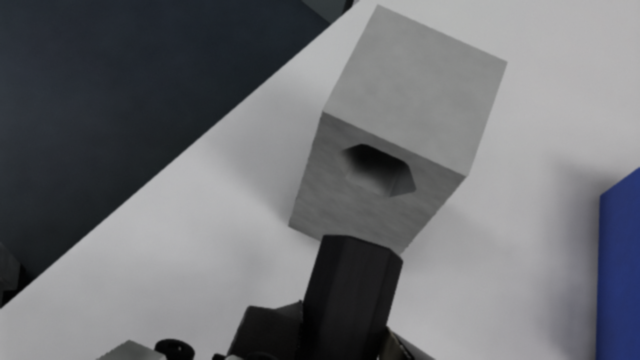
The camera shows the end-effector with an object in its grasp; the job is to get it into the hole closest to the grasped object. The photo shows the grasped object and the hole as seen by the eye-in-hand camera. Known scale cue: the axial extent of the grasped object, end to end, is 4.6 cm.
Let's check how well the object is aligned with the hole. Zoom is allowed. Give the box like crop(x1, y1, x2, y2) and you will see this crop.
crop(230, 60, 530, 360)
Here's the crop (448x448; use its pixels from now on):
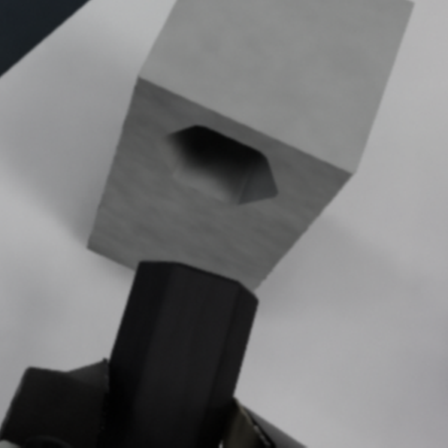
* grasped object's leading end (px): [199, 277]
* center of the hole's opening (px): [217, 167]
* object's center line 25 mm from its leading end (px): [159, 418]
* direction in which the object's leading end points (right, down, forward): [0.29, -0.93, 0.24]
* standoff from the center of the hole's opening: 18.6 mm
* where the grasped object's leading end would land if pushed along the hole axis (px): [235, 193]

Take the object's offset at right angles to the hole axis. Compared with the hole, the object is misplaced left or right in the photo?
Right

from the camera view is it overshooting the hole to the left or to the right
to the right

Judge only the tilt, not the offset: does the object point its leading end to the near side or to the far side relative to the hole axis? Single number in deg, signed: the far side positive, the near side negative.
-14.5

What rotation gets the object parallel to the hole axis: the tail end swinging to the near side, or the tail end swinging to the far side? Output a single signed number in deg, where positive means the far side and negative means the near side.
-14.5

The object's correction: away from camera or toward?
Toward the camera.

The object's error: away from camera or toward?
Away from the camera.

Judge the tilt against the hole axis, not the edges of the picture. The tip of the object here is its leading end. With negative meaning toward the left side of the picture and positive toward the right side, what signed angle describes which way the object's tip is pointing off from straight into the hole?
-6.9°

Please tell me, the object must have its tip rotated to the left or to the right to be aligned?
To the right.
